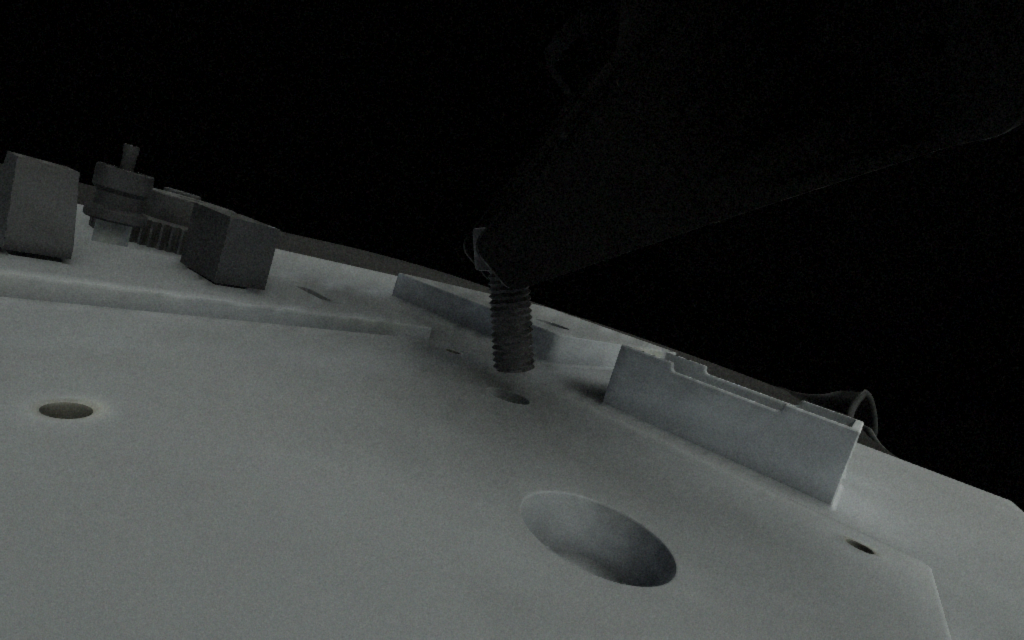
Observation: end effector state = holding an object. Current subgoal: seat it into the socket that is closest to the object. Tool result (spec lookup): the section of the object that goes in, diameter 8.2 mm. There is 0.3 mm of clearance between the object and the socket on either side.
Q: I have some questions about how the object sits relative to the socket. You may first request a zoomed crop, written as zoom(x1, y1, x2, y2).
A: zoom(410, 240, 610, 440)
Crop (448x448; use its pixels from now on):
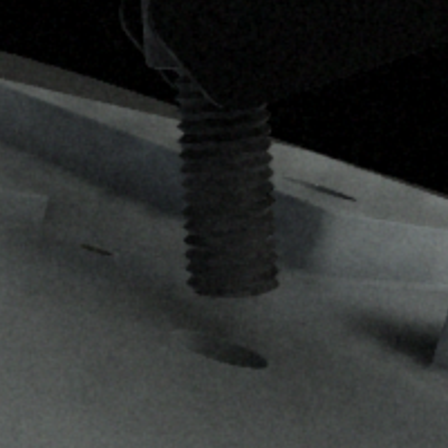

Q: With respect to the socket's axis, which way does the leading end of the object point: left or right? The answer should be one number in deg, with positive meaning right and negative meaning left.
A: 20

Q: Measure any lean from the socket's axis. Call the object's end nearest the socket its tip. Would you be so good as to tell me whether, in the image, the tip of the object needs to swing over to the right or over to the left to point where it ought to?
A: It needs to swing 20° over to the left.

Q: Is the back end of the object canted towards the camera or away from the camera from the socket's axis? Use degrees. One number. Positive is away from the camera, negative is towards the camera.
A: -6

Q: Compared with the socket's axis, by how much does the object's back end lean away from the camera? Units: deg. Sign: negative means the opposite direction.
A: -6

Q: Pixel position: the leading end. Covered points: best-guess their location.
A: (233, 286)

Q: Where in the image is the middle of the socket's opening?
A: (219, 347)

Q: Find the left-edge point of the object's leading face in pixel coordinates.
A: (186, 287)

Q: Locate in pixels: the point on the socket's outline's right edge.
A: (267, 363)

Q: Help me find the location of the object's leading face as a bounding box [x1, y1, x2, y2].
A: [187, 274, 279, 299]

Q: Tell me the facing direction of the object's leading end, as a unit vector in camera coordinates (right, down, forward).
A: [0.05, 0.98, 0.17]

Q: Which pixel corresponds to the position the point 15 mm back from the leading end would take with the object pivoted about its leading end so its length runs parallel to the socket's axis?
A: (283, 126)

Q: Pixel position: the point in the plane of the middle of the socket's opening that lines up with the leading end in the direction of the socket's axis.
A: (214, 345)

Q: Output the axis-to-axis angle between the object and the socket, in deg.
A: 21°
